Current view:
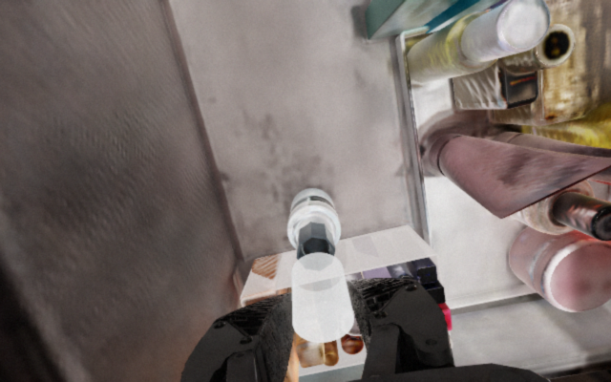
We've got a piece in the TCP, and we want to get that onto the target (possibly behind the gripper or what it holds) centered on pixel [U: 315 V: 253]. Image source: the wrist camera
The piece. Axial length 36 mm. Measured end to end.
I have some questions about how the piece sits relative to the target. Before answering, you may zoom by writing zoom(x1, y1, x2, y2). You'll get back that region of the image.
zoom(230, 190, 390, 350)
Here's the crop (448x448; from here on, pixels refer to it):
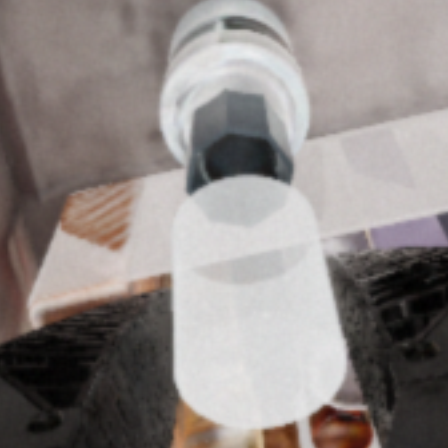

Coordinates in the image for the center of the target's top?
(239, 178)

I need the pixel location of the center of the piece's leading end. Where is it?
(244, 232)

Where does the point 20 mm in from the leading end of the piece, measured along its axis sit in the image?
(252, 305)

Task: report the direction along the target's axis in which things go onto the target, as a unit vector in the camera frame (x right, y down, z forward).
[0.00, -0.25, 0.97]

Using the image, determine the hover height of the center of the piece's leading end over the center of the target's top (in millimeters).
17

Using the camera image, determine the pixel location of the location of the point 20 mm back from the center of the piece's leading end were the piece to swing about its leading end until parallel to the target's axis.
(248, 285)

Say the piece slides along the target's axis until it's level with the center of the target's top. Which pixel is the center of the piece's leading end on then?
(241, 196)

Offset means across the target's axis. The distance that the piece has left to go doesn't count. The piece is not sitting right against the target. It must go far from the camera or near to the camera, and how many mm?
Near to the camera, by 5 mm.

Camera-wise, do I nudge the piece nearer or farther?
nearer

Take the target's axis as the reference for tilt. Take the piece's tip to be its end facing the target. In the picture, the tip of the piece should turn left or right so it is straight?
right

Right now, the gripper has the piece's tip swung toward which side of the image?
Left

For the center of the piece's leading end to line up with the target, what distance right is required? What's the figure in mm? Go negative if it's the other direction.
0

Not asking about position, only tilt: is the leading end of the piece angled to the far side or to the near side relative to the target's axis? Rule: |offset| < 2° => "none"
Near side

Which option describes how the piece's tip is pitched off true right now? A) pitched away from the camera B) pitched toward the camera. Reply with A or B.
B

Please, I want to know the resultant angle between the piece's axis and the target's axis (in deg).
15
